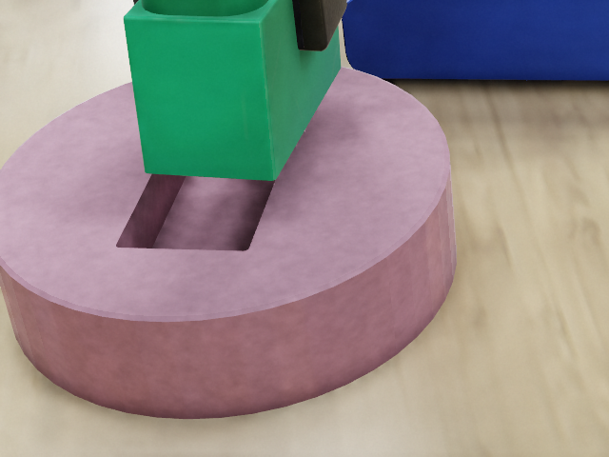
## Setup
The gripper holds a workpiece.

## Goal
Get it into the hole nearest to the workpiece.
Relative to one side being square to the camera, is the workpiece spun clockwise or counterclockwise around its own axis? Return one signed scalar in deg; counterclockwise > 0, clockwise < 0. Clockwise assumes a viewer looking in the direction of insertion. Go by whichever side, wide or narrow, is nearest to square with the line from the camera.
-19
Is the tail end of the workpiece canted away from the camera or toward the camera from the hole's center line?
away
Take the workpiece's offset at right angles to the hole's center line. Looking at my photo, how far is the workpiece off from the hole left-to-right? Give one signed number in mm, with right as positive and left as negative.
+10.2 mm
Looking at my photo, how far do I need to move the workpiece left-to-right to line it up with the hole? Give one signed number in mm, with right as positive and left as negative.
-10.2 mm
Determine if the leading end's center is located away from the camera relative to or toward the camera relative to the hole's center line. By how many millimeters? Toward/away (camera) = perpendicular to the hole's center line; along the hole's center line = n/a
away, 2.1 mm
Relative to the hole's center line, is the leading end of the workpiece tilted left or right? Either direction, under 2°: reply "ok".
left
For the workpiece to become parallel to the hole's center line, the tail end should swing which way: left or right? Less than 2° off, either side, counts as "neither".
left
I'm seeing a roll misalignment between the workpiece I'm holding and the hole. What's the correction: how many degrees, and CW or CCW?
3° CCW
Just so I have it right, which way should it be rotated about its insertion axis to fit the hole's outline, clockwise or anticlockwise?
Anticlockwise
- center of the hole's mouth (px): (215, 171)
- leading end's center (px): (248, 116)
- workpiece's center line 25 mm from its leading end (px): (239, 19)
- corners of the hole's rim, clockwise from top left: (187, 104), (304, 104), (247, 251), (114, 247)
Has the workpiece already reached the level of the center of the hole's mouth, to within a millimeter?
no
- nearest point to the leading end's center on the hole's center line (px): (207, 128)
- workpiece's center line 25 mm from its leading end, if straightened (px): (233, 24)
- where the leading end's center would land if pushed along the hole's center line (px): (255, 160)
